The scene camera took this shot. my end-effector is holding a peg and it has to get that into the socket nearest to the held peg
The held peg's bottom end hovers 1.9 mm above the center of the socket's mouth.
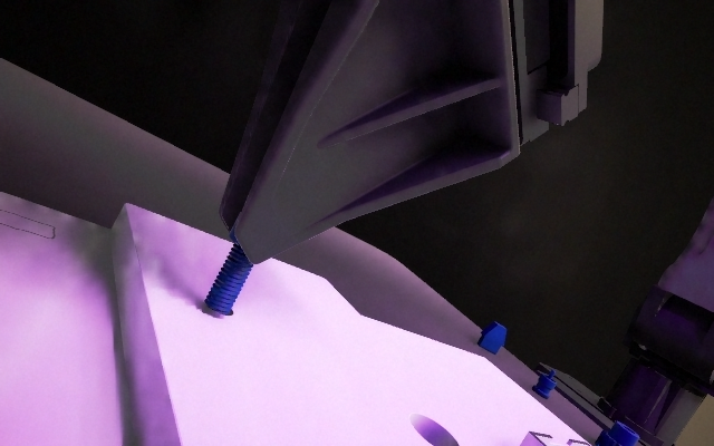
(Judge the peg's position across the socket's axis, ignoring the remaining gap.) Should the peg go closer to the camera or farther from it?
Farther
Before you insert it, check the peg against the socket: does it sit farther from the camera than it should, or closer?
Closer
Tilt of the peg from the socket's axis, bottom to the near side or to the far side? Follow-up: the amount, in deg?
near side, 2 degrees
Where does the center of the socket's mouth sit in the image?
[219, 306]
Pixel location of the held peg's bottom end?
[216, 307]
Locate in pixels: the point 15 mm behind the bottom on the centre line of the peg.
[240, 260]
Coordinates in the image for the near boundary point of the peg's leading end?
[214, 311]
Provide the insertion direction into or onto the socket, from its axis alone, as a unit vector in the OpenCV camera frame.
[-0.49, 0.87, 0.07]
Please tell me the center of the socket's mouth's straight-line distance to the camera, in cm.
14.6 cm
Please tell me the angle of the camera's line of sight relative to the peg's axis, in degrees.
71 degrees
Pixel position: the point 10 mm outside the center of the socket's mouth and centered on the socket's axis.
[235, 278]
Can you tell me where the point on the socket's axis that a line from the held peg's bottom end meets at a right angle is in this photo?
[222, 301]
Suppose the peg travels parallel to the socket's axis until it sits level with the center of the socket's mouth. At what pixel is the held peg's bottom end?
[213, 313]
